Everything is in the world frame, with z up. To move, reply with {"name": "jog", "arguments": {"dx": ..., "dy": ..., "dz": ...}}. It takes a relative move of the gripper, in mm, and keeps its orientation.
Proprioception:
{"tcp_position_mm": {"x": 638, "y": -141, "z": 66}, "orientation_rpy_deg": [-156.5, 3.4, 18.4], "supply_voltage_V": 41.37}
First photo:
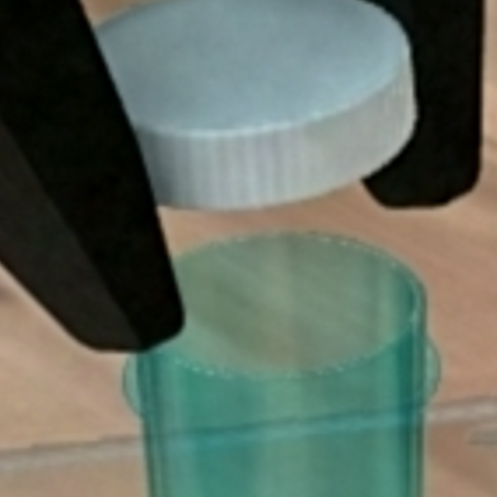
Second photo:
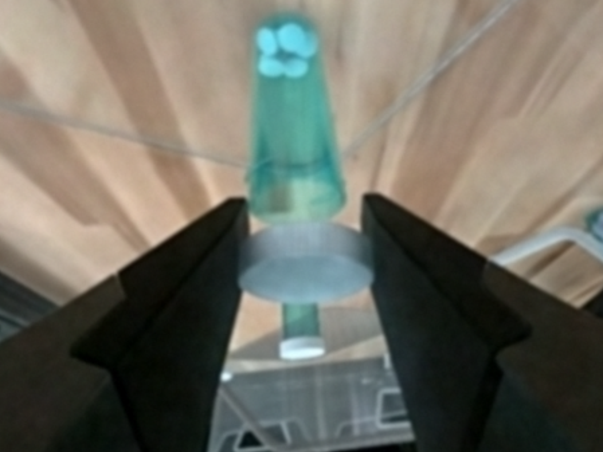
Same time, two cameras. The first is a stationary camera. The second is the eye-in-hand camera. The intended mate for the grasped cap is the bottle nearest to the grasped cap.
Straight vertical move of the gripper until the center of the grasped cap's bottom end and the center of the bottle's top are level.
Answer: {"name": "jog", "arguments": {"dx": 0, "dy": 0, "dz": -13}}

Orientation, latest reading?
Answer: [-156.5, 3.4, 18.4]
